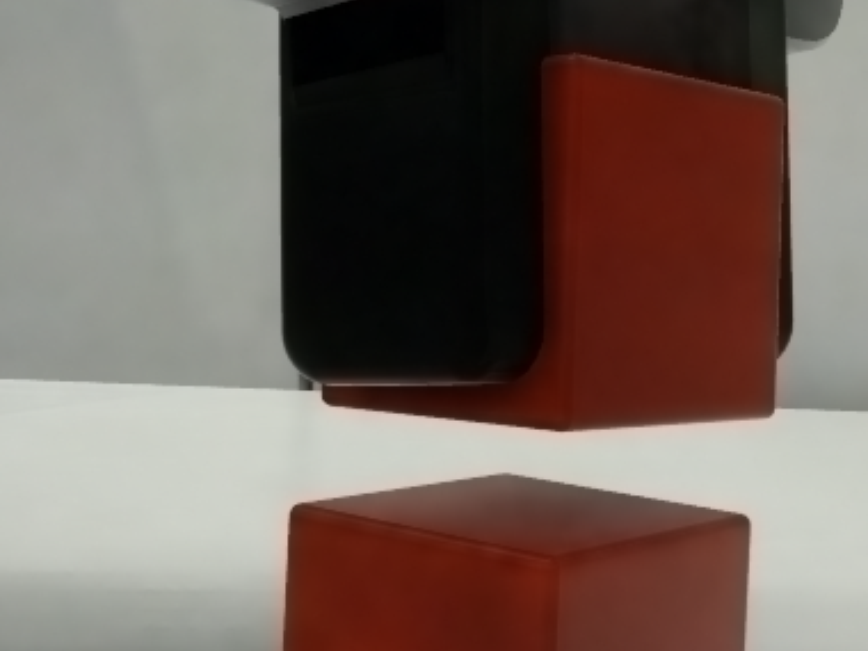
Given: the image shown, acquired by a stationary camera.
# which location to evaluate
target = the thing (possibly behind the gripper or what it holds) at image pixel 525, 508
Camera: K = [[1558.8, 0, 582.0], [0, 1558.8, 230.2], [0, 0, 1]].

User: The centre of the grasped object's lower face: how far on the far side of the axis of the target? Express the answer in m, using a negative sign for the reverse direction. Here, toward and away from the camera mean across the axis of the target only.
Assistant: 0.0025

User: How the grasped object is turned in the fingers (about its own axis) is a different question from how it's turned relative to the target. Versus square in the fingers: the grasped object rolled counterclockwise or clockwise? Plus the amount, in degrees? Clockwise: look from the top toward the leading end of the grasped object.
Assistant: Counterclockwise, 2°

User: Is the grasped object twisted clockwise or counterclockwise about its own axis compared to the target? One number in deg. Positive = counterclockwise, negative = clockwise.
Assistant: -4

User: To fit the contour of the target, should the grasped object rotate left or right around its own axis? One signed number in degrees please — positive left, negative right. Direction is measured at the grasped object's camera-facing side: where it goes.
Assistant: -4

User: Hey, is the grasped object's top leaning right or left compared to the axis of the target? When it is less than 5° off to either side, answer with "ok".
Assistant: ok

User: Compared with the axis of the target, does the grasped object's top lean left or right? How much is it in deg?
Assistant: Left, 1°

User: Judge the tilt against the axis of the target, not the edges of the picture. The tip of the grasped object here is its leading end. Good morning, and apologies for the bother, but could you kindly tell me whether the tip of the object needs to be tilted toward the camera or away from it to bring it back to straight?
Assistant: Away

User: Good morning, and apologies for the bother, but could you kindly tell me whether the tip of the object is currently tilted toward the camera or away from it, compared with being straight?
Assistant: Toward

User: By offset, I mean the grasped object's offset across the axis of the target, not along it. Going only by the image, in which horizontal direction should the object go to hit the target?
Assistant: Leftward

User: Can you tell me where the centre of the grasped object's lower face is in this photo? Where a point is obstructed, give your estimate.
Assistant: [550, 412]

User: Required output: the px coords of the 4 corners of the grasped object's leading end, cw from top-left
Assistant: [315, 405], [540, 397], [779, 419], [563, 433]

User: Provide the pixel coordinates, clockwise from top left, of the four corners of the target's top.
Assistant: [282, 502], [504, 470], [757, 513], [553, 559]

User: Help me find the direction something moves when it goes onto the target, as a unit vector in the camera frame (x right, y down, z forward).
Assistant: [-0.05, 1.00, 0.00]

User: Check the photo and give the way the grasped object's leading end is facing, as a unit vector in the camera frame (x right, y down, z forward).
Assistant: [-0.03, 1.00, -0.04]

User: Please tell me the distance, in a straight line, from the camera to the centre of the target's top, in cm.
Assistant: 12.1 cm

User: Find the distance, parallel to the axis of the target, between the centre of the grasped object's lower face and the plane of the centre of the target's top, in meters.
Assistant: 0.0071 m

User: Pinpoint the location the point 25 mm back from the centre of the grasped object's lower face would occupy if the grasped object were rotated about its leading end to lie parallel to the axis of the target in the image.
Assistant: [565, 92]

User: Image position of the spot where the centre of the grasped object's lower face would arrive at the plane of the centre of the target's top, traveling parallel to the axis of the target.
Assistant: [545, 503]
